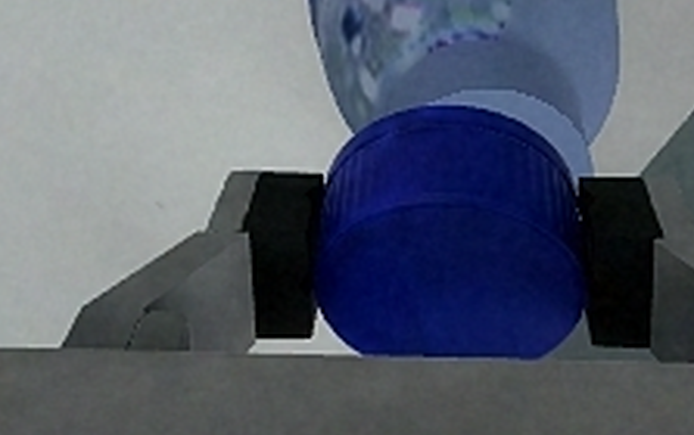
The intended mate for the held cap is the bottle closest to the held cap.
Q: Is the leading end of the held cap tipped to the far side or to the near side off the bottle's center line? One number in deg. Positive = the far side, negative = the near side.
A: -10.1
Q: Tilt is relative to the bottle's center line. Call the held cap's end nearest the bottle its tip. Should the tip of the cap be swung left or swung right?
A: It should be swung left.
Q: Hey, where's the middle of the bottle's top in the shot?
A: (490, 178)
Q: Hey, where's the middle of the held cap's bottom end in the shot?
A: (449, 199)
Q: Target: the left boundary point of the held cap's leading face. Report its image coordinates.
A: (325, 205)
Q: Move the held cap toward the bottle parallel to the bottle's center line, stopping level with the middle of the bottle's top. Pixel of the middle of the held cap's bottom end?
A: (448, 182)
